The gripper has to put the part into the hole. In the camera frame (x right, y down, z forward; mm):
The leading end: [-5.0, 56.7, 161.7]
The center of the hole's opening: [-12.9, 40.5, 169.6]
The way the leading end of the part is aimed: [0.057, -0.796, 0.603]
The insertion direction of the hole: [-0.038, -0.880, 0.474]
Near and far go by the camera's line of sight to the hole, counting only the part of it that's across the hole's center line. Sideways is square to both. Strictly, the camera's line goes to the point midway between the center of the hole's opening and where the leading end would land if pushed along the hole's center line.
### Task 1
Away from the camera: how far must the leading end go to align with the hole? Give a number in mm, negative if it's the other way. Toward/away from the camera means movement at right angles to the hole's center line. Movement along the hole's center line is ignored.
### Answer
-0.5
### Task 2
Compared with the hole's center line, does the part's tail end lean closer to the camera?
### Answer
Yes
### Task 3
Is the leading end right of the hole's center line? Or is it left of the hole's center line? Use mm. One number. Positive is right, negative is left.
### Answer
7.2
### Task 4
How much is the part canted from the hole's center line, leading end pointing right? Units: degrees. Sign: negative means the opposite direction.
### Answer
6
